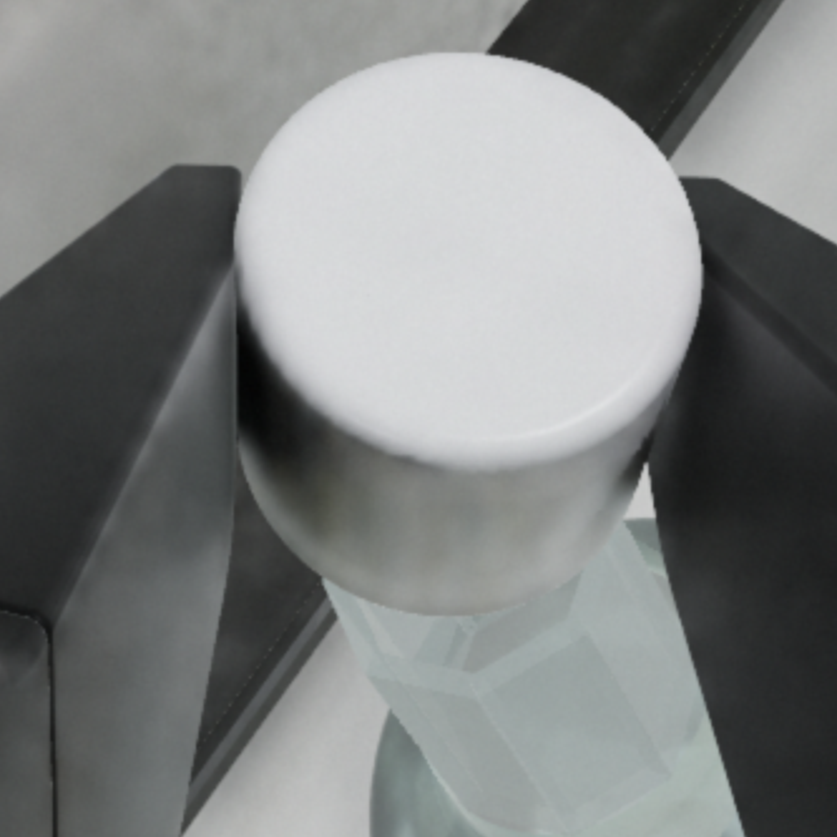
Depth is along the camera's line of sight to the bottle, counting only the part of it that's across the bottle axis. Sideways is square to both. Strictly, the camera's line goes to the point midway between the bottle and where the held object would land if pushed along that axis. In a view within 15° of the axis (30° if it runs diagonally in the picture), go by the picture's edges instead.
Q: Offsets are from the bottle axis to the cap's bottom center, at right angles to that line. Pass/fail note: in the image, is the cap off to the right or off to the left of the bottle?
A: Off to the right
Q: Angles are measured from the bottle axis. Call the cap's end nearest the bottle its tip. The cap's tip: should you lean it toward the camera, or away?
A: toward
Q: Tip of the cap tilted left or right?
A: Left
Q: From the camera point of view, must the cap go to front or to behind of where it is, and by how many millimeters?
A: To front, 3.8 mm
